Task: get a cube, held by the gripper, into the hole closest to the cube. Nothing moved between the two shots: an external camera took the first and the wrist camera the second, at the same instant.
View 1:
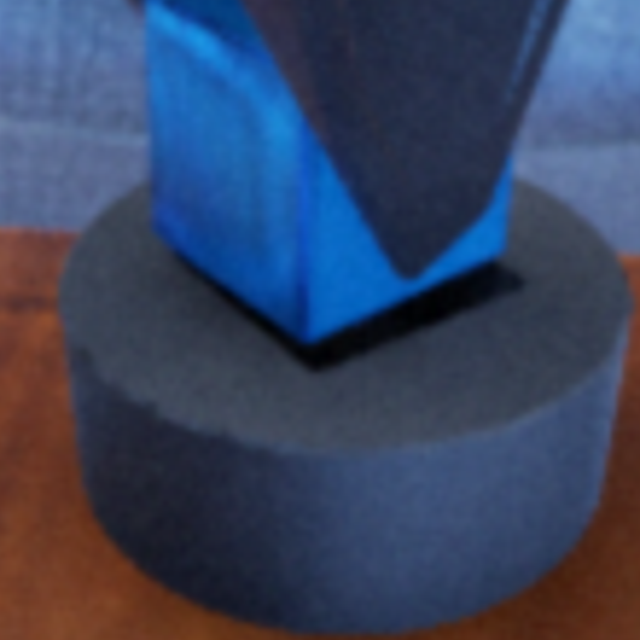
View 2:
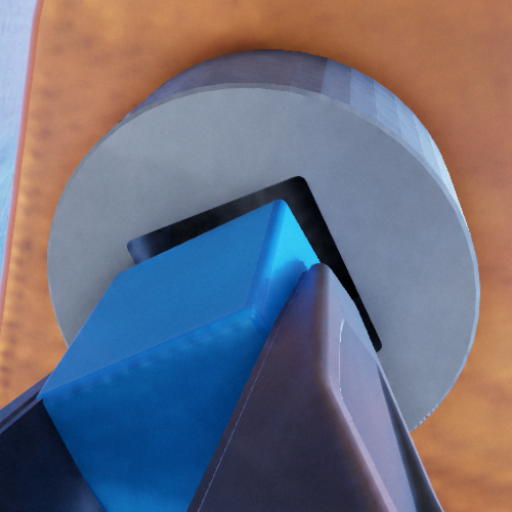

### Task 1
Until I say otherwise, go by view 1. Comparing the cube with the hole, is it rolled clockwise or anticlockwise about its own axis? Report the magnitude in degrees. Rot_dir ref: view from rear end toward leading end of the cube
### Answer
Anticlockwise, 4°
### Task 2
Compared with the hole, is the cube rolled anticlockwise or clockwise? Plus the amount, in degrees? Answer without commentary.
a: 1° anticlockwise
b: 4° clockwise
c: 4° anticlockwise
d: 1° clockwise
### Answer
c
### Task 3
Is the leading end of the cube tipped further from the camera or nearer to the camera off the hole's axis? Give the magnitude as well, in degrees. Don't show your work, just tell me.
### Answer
0°
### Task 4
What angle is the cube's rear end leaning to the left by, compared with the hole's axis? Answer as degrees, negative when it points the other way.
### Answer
0
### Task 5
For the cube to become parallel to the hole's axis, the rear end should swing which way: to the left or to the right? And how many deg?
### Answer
0°
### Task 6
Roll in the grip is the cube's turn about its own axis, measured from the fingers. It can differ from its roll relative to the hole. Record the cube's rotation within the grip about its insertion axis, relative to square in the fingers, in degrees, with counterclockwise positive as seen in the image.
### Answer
+5°
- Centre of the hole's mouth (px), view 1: [346, 266]
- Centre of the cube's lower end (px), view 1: [326, 244]
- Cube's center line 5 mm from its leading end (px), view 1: [327, 205]
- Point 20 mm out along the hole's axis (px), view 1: [351, 106]
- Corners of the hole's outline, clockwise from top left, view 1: [166, 248], [373, 180], [531, 283], [312, 375]
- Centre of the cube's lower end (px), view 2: [245, 318]
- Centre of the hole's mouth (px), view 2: [253, 296]
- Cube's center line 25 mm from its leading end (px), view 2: [213, 438]
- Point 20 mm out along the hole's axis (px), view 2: [231, 380]
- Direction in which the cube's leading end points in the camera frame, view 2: [0.15, -0.28, 0.95]
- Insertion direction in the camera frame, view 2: [0.15, -0.28, 0.95]
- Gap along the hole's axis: 3 mm
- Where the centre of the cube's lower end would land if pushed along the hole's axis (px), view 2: [248, 308]
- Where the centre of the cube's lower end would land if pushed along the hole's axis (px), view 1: [326, 264]
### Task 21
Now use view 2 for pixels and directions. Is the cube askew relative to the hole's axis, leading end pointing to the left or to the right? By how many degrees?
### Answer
0°
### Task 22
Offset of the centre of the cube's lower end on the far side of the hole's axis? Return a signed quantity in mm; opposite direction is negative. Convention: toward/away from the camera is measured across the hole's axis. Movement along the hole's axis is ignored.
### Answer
2
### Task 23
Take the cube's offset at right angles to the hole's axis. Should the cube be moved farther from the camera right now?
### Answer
No
